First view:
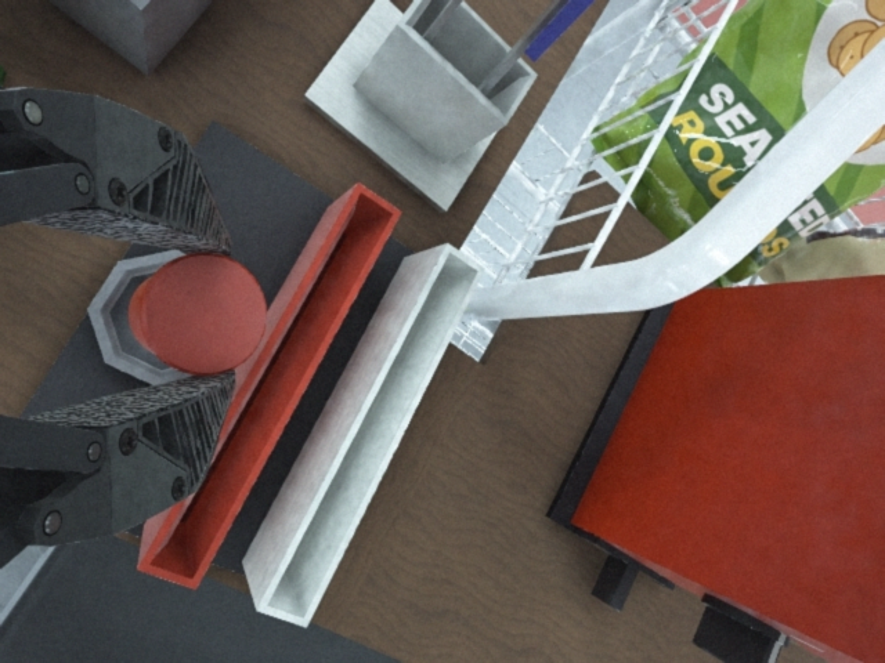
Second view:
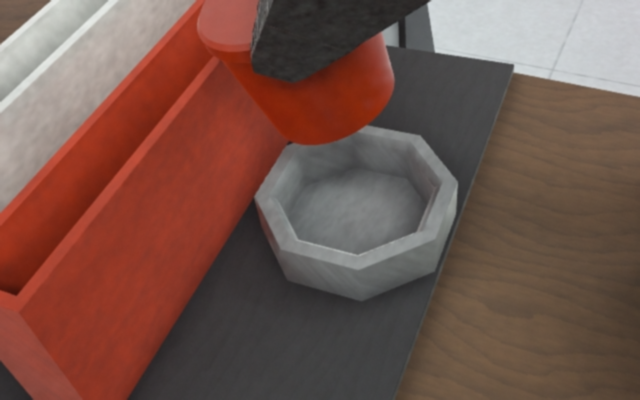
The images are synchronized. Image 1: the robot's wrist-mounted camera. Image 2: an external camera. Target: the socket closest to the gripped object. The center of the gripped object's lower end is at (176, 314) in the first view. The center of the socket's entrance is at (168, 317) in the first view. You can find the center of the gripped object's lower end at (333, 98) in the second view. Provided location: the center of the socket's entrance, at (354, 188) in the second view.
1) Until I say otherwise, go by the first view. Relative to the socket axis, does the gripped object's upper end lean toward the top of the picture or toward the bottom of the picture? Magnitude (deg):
down, 1.1°
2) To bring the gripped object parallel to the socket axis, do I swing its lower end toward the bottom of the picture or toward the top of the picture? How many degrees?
down, 1.1°
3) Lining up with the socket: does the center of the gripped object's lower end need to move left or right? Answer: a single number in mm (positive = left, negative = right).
+3.0
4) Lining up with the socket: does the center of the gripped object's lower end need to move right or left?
left
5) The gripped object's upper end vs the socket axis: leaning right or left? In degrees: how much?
right, 16.6°
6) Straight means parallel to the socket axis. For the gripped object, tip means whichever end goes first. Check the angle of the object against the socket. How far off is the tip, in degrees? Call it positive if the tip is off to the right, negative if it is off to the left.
-16.6°
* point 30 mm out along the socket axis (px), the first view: (167, 315)
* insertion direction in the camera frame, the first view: [-0.42, 0.00, 0.91]
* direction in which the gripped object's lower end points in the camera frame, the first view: [-0.66, -0.02, 0.75]
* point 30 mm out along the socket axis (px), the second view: (346, 107)
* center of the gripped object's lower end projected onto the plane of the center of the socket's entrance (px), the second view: (344, 191)
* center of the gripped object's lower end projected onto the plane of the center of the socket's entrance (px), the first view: (176, 317)
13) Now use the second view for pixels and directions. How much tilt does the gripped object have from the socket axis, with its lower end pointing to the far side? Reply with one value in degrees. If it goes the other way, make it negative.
0.0
